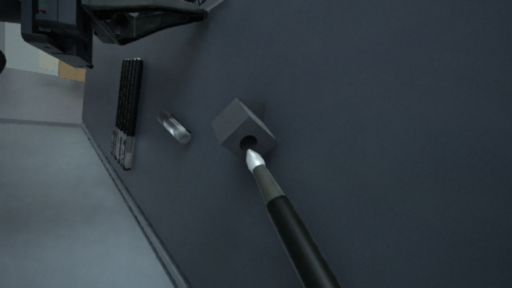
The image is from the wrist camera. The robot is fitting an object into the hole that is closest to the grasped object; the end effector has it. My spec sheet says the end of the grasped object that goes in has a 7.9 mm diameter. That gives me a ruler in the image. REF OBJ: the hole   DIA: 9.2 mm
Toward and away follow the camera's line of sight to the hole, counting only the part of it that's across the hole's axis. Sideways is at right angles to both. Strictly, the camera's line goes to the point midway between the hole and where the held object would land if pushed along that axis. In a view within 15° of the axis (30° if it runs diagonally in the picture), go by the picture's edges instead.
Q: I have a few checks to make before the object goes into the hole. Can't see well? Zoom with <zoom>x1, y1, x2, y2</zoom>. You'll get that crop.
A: <zoom>200, 110, 300, 210</zoom>
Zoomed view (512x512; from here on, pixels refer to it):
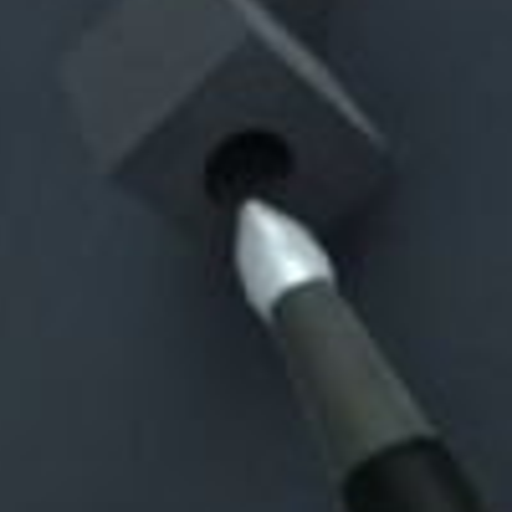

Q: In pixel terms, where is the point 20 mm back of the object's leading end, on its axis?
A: [333, 363]

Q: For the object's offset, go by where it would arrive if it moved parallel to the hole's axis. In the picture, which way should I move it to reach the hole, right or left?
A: right

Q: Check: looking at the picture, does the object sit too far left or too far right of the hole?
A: Too far left

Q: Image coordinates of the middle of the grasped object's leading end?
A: [249, 208]

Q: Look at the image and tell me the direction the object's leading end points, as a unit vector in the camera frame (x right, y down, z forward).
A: [-0.38, -0.64, 0.67]

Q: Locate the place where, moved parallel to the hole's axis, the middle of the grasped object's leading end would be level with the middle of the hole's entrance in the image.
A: [243, 196]

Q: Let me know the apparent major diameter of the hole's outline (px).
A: 97

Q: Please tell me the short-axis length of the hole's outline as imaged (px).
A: 77

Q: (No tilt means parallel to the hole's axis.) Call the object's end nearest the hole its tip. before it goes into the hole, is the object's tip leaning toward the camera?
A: yes

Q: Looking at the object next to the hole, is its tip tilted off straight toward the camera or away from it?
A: Its tip is tilted off toward the camera.

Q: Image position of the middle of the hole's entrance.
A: [247, 170]

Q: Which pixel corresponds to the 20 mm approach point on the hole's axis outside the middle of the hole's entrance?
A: [321, 294]

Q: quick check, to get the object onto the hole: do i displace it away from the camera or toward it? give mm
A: toward the camera, 2.4 mm

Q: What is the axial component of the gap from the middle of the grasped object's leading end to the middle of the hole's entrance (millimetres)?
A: 2.0
